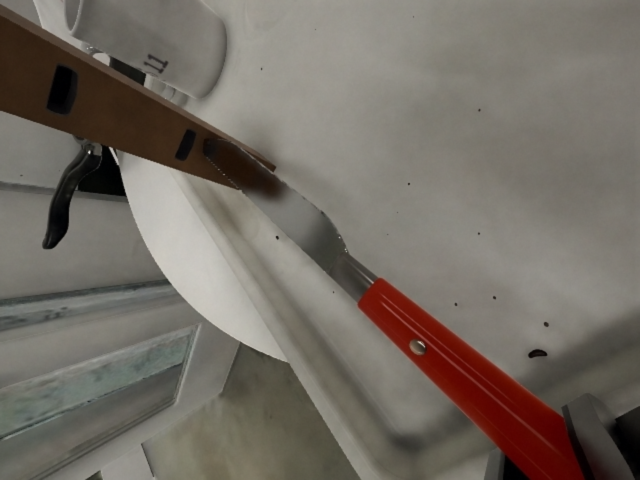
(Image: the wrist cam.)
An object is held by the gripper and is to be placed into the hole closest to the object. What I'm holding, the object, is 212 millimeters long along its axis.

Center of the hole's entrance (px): [186, 145]
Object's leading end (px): [204, 141]
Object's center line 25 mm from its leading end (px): [226, 159]
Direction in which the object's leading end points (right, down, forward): [-0.69, -0.59, 0.42]
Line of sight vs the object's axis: 30 degrees
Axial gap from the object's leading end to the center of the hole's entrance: 1 mm
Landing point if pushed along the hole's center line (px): [203, 140]
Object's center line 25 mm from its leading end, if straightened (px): [224, 160]
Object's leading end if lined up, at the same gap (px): [187, 146]
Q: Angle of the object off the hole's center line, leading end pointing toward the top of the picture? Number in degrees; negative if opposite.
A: 0
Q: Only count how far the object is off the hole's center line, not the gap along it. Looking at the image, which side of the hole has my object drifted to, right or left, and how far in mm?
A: Right, 10 mm
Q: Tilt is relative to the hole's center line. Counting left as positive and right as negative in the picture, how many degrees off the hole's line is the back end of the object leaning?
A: -2°
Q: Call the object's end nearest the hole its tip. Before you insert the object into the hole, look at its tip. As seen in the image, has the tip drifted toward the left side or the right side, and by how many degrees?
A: The left side, 2 degrees
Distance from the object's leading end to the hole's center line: 10 mm
